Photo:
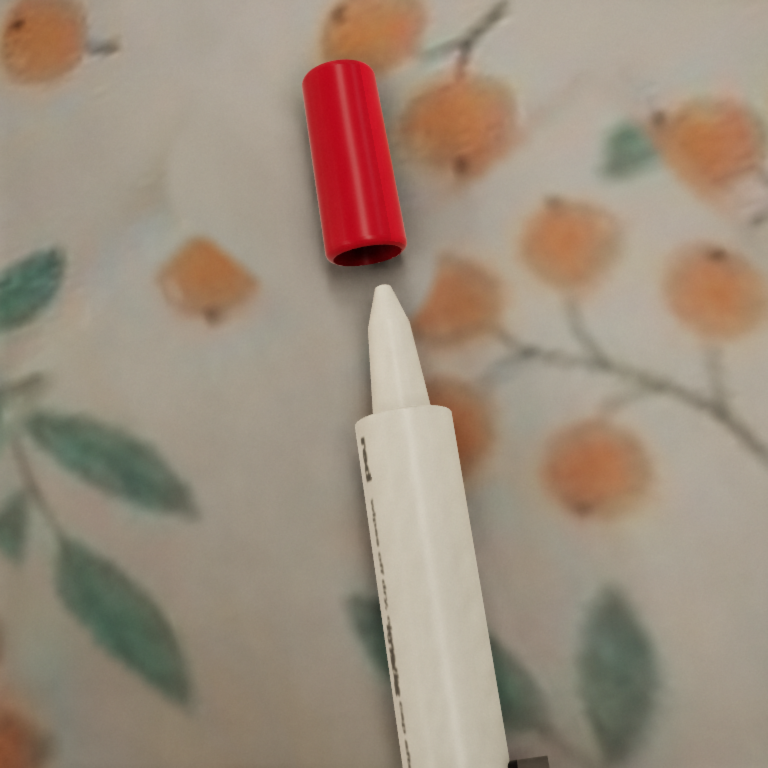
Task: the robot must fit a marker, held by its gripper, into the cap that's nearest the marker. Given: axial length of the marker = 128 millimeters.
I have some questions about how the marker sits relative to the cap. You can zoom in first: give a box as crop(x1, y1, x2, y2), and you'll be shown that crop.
crop(240, 130, 510, 400)
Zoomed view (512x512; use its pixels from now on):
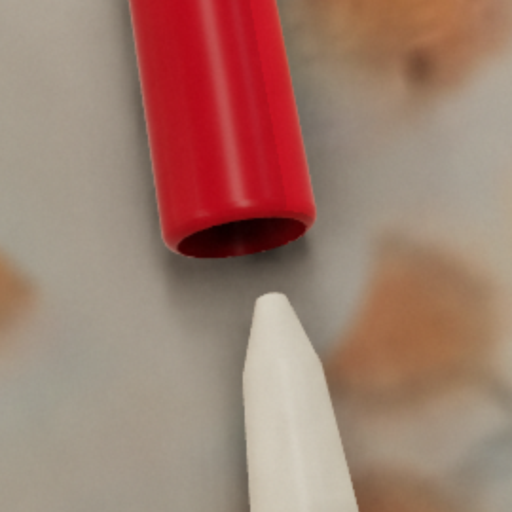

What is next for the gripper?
Swing the marker's tail end 8.4° farther from the camera, pivoting on its leading end. Shift the marker 4.2 mm farther from the camera. Then push it straight in.
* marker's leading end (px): (270, 297)
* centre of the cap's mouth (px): (241, 238)
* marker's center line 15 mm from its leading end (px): (292, 438)
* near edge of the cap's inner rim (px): (238, 220)
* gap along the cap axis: 7.7 mm
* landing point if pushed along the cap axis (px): (258, 224)
